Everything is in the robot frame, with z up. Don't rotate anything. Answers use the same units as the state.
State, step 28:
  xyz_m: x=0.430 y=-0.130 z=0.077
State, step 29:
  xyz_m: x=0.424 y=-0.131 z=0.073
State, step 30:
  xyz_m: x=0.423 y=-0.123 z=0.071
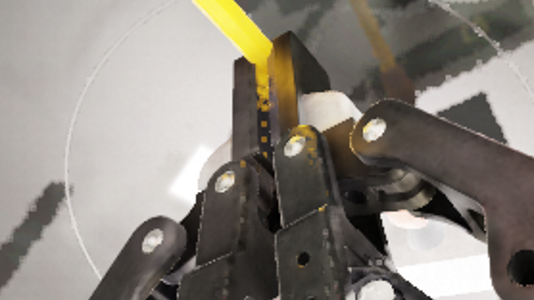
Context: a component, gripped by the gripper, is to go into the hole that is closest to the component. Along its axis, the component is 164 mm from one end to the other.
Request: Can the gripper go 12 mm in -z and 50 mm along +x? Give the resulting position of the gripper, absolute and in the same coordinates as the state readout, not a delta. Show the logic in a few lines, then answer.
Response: Now at x=0.423 y=-0.123 z=0.071
Move by x=0.050 y=0.000 z=-0.012
x: 0.423 + 0.050 = 0.473
y: -0.123 + 0.000 = -0.123
z: 0.071 - 0.012 = 0.059
Answer: x=0.473 y=-0.123 z=0.059
